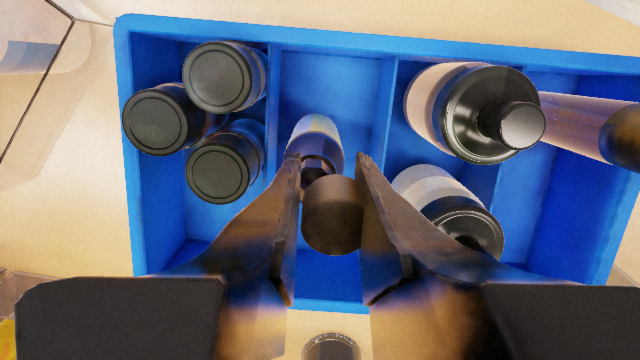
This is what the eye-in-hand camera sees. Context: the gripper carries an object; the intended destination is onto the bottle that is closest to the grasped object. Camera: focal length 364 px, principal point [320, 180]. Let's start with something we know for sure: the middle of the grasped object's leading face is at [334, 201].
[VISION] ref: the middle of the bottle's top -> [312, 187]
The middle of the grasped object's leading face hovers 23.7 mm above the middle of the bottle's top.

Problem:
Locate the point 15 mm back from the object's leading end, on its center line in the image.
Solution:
[336, 223]

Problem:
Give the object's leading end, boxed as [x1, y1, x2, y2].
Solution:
[302, 174, 366, 227]

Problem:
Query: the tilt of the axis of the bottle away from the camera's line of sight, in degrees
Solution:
18.6°

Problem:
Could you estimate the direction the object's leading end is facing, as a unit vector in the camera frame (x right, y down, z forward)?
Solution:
[0.00, -0.50, 0.86]

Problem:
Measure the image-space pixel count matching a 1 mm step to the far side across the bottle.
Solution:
2.0

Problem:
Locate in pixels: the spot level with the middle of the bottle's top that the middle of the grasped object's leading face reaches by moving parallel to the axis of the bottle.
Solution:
[332, 184]

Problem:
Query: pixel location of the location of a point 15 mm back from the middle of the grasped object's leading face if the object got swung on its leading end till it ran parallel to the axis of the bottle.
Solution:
[336, 216]

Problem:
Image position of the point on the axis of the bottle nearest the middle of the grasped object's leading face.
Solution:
[311, 205]

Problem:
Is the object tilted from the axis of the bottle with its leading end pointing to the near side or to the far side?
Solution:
near side

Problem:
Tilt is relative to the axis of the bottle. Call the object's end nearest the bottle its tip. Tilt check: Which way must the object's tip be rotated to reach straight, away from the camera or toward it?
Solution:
The tip must be rotated 12.7° away from the camera.

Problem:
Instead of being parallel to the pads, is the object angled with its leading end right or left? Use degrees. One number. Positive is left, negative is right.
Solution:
1.2

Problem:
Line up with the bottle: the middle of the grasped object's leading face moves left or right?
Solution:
left

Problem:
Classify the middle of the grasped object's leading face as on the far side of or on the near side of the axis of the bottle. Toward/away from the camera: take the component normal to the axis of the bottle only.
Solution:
near side

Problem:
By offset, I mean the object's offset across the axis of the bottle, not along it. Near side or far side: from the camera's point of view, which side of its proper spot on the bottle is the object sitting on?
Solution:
Near side
